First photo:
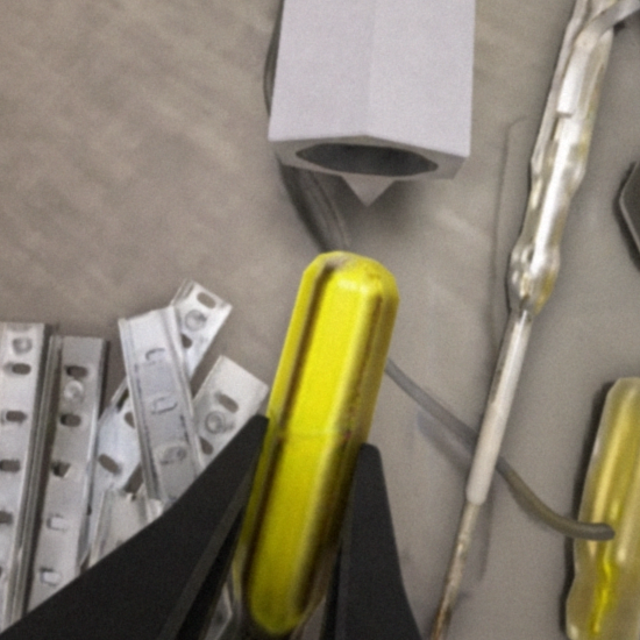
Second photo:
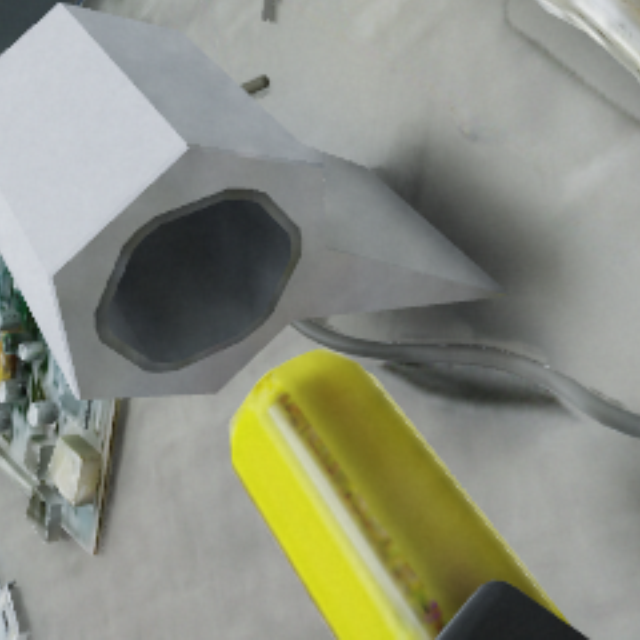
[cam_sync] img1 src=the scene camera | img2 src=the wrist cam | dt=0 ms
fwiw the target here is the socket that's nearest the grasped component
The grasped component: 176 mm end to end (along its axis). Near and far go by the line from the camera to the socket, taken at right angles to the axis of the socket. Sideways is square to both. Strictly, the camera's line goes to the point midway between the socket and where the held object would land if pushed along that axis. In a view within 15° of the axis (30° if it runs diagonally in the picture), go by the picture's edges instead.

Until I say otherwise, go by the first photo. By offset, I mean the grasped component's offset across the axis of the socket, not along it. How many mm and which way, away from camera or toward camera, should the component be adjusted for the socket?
0.7 mm away from the camera.

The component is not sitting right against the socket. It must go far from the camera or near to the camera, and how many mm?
Far from the camera, by 0.7 mm.

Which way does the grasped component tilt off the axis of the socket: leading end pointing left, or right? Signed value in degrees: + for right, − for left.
9

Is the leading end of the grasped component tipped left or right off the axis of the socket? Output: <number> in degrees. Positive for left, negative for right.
-9

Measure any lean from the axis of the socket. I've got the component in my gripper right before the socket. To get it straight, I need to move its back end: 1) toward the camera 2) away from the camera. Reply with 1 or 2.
1

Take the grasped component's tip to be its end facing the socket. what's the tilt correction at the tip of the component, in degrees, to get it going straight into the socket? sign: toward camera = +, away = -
-11°

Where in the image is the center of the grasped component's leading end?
(357, 256)

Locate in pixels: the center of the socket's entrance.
(366, 161)

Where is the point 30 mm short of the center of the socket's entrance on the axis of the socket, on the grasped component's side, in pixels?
(354, 312)

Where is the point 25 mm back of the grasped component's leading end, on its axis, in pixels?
(328, 382)

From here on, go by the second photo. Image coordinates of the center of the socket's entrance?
(203, 282)

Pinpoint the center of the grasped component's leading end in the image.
(273, 383)

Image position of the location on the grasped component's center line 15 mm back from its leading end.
(352, 490)

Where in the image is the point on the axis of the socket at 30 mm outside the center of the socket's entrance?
(327, 446)

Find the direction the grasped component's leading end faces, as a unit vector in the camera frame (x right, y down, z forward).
[-0.58, -0.61, 0.54]

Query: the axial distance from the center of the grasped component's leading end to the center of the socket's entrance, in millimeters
19.4

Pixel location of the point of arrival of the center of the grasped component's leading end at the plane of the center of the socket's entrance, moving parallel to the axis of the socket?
(199, 284)

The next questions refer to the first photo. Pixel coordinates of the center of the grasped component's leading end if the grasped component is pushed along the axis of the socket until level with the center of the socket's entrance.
(365, 160)
